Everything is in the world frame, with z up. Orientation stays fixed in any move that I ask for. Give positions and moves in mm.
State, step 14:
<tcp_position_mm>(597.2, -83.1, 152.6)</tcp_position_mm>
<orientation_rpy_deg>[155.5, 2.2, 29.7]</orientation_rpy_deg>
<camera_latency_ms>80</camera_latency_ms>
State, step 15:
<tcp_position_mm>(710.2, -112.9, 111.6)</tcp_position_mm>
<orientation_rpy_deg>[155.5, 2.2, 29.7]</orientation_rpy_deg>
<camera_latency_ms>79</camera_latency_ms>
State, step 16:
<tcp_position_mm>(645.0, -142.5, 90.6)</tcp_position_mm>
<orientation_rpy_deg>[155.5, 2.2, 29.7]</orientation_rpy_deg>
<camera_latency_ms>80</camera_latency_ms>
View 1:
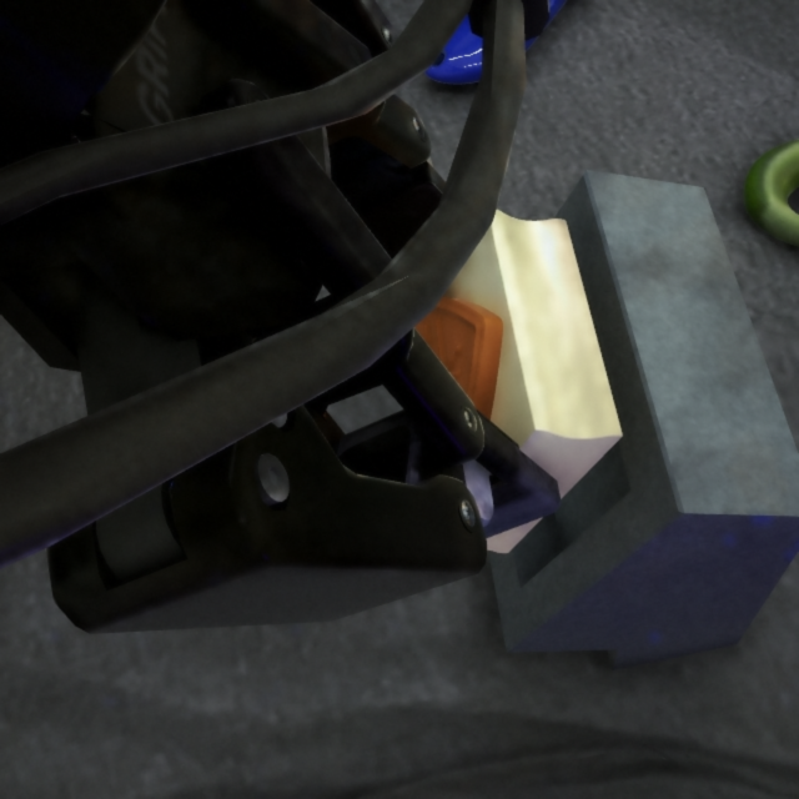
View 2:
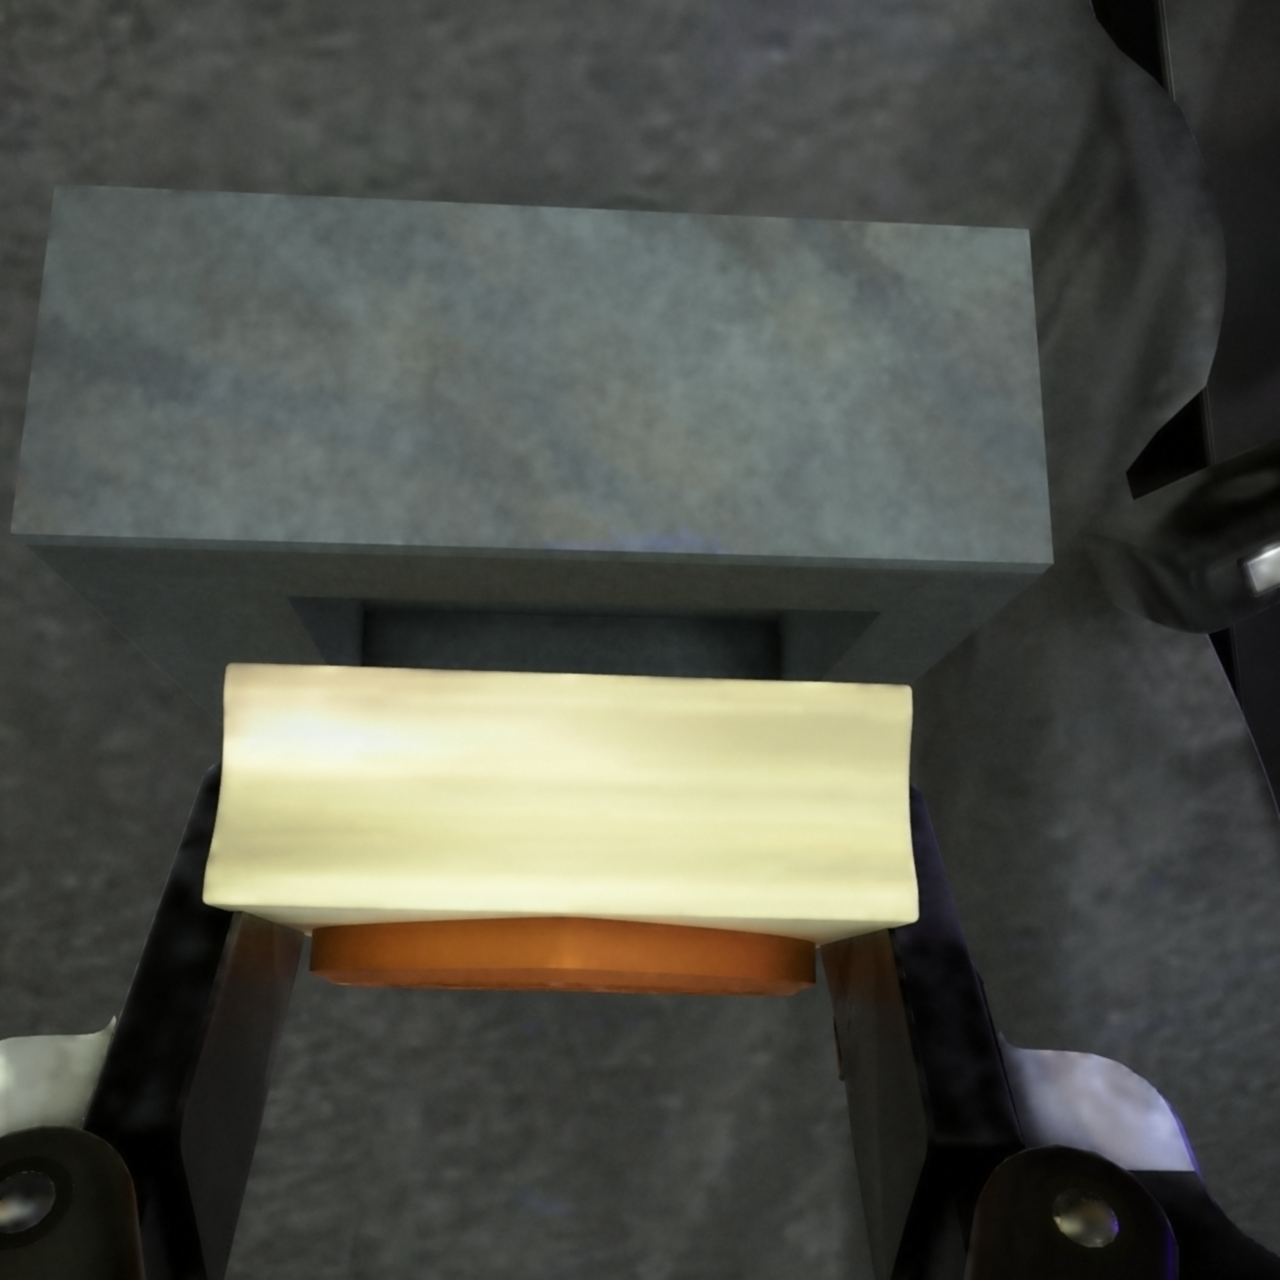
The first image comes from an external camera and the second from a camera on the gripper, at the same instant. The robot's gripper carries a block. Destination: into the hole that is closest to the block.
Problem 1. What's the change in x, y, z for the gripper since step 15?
(-65.2, -29.6, -21.0)
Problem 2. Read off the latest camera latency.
80 ms
